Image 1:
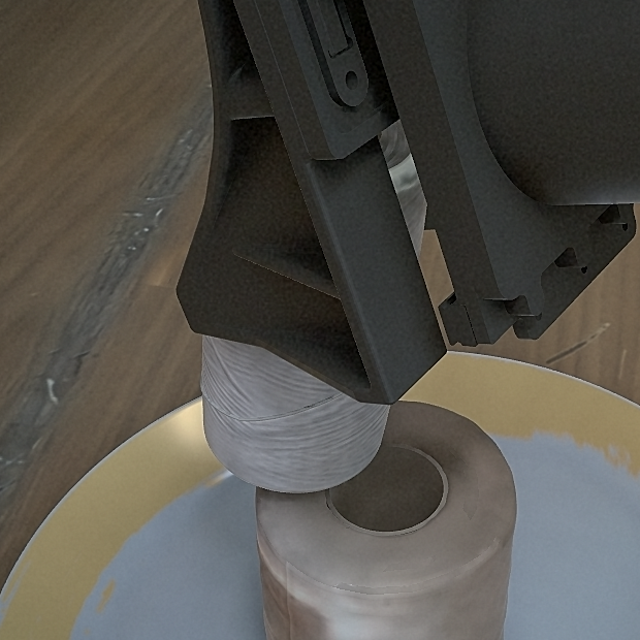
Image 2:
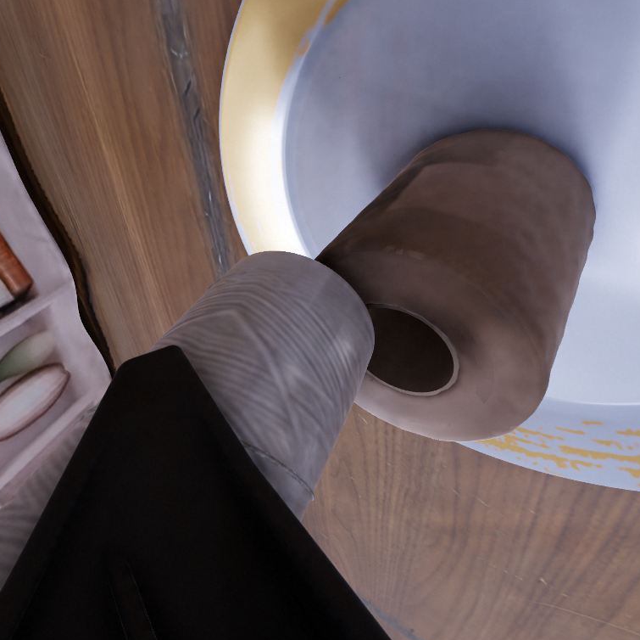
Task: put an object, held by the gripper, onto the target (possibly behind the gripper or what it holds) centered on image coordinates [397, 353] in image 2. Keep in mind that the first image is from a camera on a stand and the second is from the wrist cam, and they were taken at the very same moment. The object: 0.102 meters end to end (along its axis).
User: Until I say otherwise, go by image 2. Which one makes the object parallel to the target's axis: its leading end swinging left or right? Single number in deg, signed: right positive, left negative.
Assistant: 6

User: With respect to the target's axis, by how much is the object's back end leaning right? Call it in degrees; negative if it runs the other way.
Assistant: 6

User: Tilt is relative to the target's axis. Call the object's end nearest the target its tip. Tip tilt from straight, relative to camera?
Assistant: 3° away from the camera.
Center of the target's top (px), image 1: (388, 485)
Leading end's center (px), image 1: (293, 431)
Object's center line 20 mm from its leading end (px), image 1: (299, 379)
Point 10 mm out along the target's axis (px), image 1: (388, 460)
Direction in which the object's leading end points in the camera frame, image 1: [-0.18, 0.74, 0.64]
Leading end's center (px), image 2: (298, 313)
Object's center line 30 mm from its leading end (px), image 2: (250, 383)
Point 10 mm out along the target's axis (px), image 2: (382, 376)
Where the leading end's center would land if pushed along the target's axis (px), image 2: (309, 301)
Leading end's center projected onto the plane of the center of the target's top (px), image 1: (294, 447)
